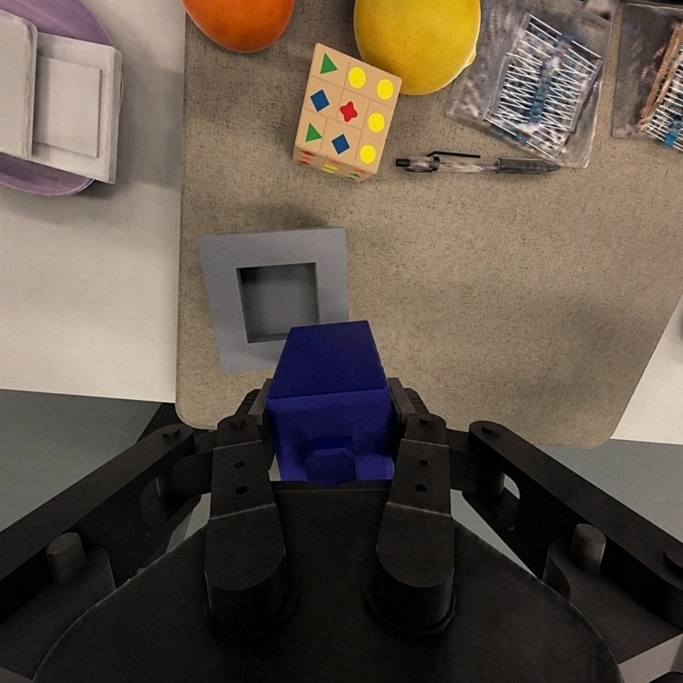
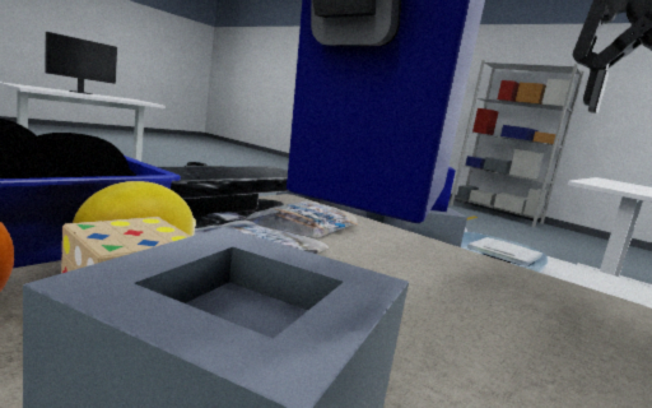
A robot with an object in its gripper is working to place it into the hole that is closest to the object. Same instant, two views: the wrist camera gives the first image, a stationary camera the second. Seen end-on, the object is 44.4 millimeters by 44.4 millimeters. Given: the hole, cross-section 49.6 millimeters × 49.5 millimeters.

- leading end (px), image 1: (333, 358)
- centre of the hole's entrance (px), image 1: (281, 303)
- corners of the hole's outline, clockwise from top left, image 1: (235, 267), (316, 261), (322, 336), (247, 343)
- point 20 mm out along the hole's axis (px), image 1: (280, 311)
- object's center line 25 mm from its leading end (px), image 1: (333, 378)
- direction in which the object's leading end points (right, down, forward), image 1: [-0.02, -0.36, 0.93]
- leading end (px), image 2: (370, 189)
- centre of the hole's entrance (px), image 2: (248, 282)
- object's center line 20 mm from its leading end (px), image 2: (379, 132)
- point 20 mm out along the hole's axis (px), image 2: (255, 224)
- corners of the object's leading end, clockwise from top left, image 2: (284, 191), (335, 164), (444, 188), (422, 226)
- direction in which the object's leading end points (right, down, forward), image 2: [-0.11, 0.93, 0.34]
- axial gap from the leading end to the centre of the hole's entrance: 34.7 mm
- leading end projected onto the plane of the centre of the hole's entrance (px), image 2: (354, 282)
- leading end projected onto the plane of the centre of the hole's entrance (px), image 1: (326, 339)

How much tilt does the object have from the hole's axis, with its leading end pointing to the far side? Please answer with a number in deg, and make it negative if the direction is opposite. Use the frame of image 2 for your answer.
8

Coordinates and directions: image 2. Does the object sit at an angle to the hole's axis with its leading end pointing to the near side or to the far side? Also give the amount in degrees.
8° to the far side

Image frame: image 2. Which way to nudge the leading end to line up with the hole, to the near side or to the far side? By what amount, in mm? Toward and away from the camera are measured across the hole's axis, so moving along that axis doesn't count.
13.7 mm to the near side

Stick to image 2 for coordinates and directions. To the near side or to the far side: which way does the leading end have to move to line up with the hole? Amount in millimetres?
13.7 mm to the near side

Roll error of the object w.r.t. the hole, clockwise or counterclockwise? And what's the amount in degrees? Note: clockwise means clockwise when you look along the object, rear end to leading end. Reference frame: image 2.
2° counterclockwise

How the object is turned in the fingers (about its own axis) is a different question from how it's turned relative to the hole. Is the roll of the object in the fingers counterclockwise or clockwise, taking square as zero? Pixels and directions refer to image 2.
counterclockwise

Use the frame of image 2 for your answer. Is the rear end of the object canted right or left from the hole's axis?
left

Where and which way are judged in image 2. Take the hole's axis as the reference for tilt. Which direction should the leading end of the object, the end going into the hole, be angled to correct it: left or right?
left

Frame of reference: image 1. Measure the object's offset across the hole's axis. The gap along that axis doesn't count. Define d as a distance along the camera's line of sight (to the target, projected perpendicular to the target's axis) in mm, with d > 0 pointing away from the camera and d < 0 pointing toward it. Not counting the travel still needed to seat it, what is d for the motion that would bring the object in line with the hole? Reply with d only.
-30.5

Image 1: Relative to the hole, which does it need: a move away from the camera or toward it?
toward

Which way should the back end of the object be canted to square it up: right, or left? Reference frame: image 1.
It should be canted right.
